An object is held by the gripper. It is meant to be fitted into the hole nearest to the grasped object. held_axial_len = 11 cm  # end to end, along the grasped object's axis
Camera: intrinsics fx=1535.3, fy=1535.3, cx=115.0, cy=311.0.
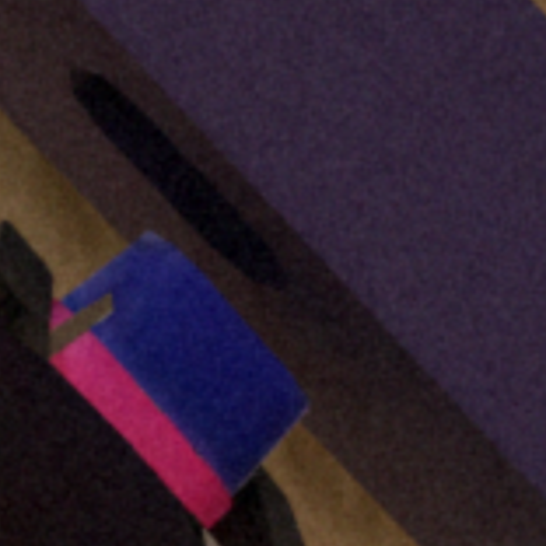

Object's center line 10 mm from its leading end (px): (151, 393)
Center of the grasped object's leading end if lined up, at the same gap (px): (131, 227)
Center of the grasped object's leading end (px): (227, 322)
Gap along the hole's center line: 6.3 mm
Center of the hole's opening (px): (177, 181)
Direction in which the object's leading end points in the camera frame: [0.72, -0.68, 0.15]
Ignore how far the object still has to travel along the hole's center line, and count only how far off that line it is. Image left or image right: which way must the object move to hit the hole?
Image left
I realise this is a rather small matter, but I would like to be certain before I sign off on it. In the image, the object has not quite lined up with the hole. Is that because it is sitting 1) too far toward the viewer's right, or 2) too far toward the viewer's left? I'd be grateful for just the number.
1
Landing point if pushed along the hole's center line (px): (272, 275)
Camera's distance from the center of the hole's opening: 14.8 cm
